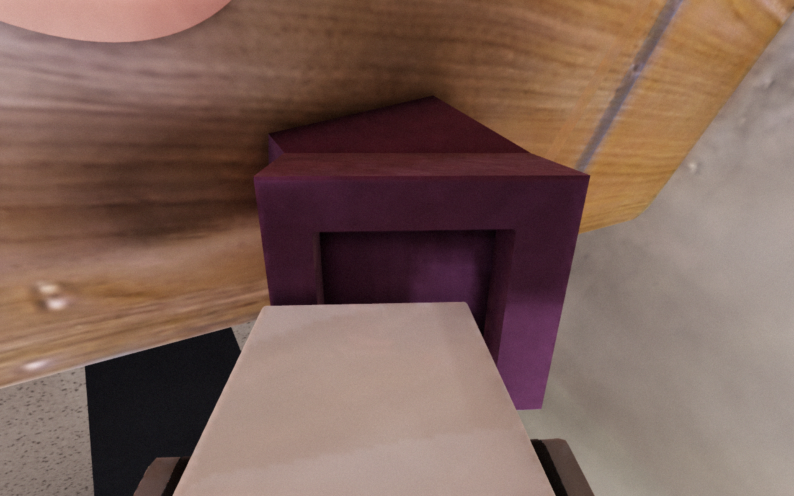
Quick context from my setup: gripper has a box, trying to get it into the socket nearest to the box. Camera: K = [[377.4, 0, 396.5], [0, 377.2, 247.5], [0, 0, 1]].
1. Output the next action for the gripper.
Move the box 0.0149 m right and 0.0126 m to the near side. Then push it straight in.
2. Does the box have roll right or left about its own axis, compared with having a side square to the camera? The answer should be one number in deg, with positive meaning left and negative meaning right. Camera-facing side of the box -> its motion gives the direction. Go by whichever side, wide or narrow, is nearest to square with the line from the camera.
+1
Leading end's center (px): (367, 382)
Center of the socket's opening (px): (413, 318)
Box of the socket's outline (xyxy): [311, 229, 516, 395]
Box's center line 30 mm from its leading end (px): (367, 484)
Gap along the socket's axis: 0.0104 m
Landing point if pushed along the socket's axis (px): (367, 358)
